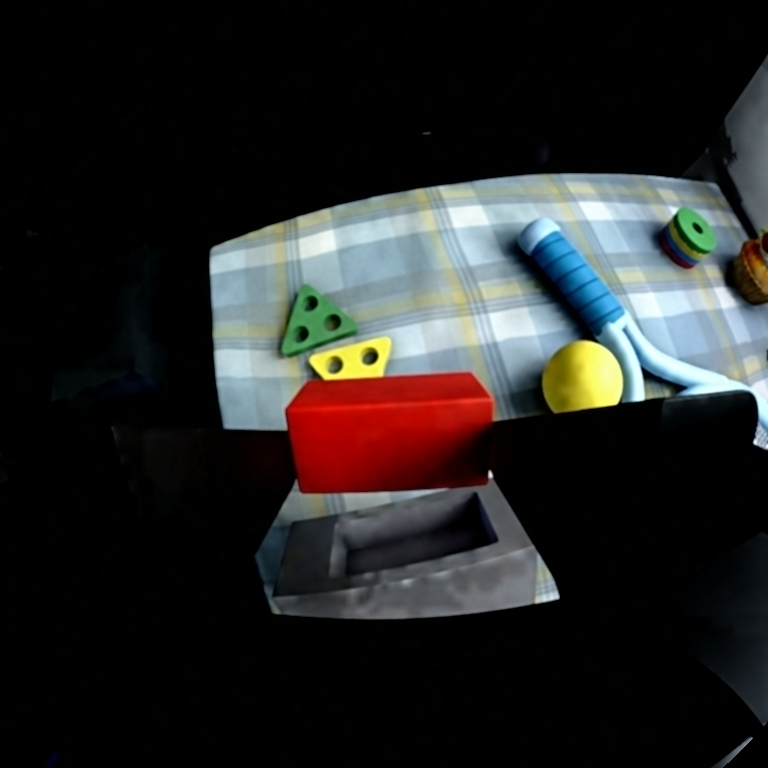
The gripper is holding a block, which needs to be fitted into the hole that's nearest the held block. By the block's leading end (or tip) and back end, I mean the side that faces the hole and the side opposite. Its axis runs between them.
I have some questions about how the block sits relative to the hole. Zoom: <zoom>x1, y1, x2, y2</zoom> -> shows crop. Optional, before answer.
<zoom>260, 300, 590, 630</zoom>
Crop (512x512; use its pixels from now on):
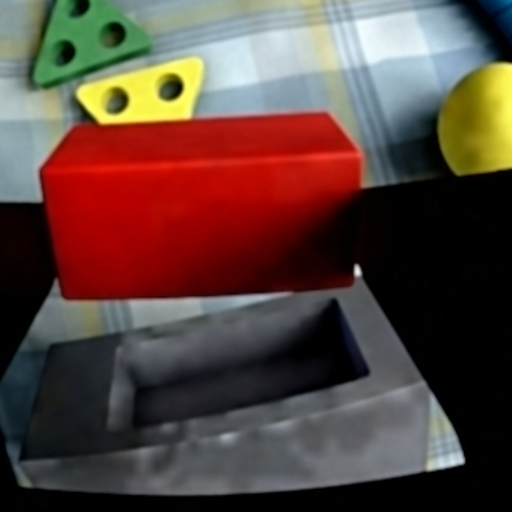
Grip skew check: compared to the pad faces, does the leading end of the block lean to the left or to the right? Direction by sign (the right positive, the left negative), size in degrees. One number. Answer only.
0
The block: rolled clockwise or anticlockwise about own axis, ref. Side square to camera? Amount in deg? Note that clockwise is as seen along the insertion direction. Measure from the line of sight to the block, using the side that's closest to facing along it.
1° clockwise
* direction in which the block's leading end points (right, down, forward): [0.06, 0.95, 0.29]
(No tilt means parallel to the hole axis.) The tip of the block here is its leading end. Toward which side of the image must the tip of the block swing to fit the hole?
Right
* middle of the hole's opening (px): (231, 363)
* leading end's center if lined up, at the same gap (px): (200, 255)
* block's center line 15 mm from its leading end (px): (203, 201)
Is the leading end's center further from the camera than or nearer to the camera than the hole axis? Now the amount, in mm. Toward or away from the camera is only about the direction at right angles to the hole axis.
4 mm nearer
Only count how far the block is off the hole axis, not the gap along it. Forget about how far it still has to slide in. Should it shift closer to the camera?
No
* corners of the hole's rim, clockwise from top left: (116, 346), (336, 296), (372, 375), (106, 432)
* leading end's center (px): (207, 263)
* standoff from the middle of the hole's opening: 34 mm
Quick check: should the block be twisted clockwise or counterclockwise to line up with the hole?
counterclockwise
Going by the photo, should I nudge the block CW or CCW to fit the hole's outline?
Nudge it 3° CCW.
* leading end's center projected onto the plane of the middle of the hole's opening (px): (238, 372)
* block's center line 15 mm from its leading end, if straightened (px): (190, 203)
